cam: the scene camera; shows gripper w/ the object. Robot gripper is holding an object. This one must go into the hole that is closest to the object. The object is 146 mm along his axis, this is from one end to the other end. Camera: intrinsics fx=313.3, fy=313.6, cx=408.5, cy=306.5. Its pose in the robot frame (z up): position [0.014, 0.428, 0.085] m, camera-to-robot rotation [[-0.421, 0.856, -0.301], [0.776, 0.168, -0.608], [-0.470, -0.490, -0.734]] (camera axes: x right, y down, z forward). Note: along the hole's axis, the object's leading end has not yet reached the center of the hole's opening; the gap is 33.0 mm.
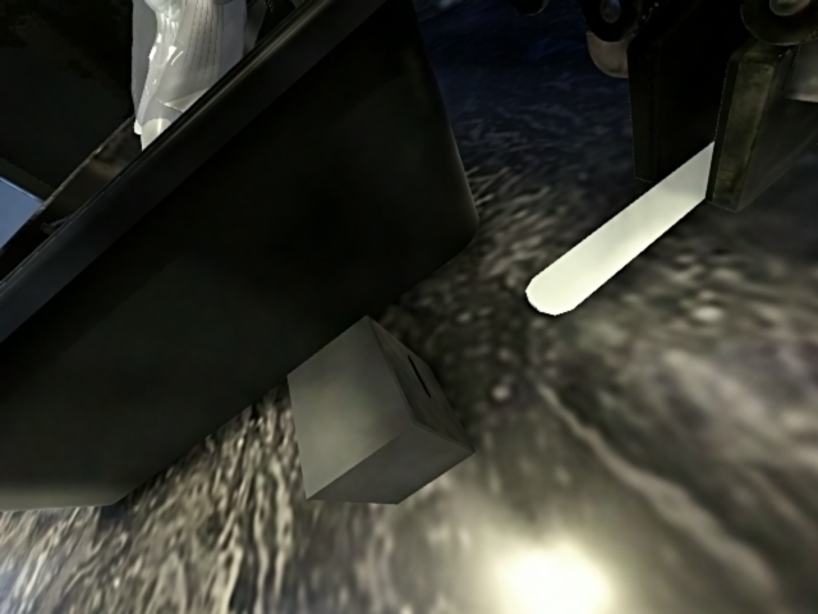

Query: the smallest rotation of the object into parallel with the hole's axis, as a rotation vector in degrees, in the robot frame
[1, 1, -6]
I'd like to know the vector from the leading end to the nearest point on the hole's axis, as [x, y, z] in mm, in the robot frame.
[-1.3, -1.8, 2.4]
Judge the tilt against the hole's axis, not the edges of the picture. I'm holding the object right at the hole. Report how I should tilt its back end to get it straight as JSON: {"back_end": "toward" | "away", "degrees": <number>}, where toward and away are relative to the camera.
{"back_end": "toward", "degrees": 3.8}
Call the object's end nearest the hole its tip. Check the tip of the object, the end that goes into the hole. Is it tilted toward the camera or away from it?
Toward the camera
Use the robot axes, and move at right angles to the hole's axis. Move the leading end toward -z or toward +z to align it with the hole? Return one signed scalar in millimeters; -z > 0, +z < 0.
-2.4
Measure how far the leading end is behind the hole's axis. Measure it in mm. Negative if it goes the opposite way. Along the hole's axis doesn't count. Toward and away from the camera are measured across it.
1.0
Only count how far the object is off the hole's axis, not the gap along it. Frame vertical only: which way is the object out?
Toward the bottom
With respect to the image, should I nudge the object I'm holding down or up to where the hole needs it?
up
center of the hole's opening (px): [418, 375]
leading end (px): [535, 307]
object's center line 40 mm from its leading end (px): [665, 198]
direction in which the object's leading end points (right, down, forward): [-0.76, 0.65, 0.03]
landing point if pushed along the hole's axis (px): [425, 384]
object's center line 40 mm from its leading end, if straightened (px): [683, 202]
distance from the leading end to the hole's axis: 3.2 mm
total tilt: 5.7°
